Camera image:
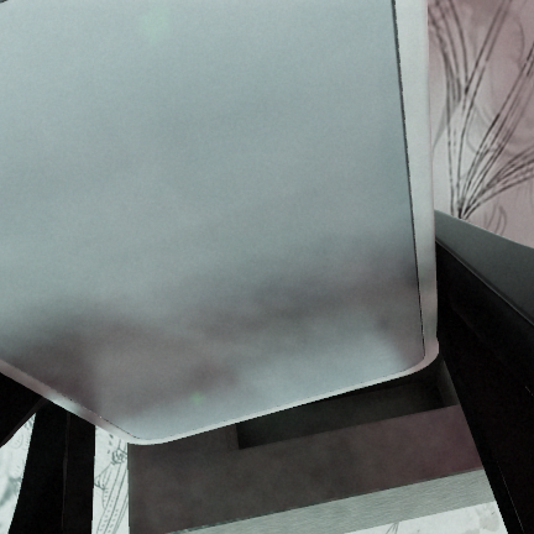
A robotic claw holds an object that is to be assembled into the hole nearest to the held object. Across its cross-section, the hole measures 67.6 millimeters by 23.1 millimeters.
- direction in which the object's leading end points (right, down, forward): [0.24, 0.50, 0.83]
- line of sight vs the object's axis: 26 degrees
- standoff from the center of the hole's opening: 28.4 mm
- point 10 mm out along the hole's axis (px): (348, 367)
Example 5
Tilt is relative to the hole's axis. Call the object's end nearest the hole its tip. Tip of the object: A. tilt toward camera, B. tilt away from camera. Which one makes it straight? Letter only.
A
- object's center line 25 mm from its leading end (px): (242, 314)
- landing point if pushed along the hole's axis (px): (284, 413)
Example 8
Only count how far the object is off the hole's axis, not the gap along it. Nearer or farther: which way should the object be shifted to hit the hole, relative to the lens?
Farther
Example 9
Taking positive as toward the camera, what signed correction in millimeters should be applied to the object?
-7.5 mm
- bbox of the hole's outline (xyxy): [217, 324, 485, 452]
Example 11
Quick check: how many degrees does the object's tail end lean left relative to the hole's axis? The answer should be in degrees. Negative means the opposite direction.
10
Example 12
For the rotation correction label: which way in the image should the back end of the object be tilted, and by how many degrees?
Right, 10°
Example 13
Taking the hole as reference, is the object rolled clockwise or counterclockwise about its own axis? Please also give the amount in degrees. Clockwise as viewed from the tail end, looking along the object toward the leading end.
0 degrees
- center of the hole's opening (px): (347, 384)
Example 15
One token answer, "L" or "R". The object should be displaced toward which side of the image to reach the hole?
R
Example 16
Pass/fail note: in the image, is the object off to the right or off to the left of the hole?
Off to the left
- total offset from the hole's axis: 18.5 mm
